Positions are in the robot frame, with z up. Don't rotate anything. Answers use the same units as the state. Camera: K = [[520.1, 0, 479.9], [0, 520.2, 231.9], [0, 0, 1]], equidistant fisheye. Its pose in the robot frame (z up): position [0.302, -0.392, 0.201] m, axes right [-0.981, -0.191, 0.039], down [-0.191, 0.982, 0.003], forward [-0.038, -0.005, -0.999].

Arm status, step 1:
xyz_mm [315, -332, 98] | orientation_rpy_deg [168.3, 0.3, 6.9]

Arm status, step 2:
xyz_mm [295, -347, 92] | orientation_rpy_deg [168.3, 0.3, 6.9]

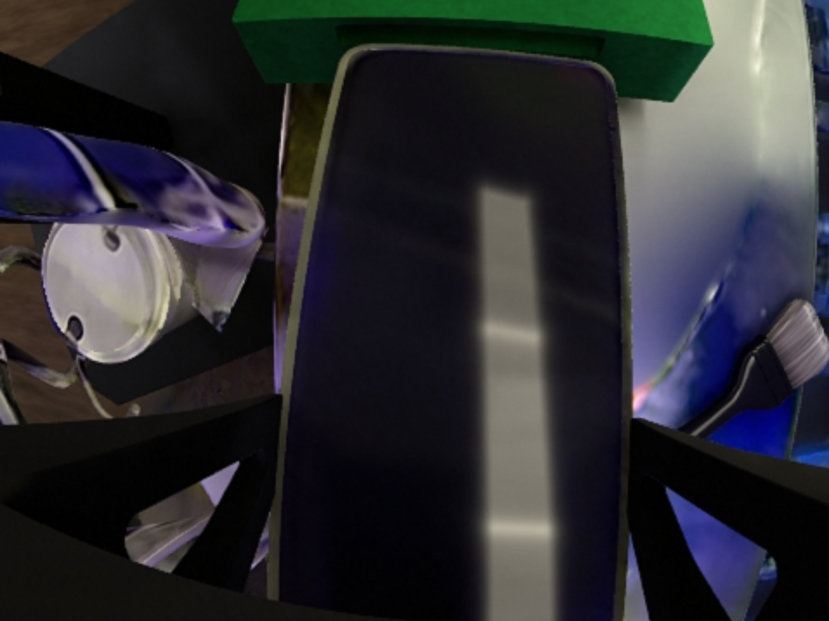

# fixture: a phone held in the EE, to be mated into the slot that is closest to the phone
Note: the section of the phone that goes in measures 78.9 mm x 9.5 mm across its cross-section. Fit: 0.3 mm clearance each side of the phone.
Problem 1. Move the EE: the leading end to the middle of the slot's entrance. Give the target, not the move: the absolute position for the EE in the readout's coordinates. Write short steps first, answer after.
Now at [295, -347, 92]
Move by [4, -5, 0]
x: 295 + 4 = 299
y: -347 - 5 = -352
z: 92 + 0 = 92
Final answer: [299, -352, 92]
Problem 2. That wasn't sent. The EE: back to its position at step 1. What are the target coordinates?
[315, -332, 98]
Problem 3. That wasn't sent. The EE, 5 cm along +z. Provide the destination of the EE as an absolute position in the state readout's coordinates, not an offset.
[295, -347, 142]
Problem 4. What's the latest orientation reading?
[168.3, 0.3, 6.9]
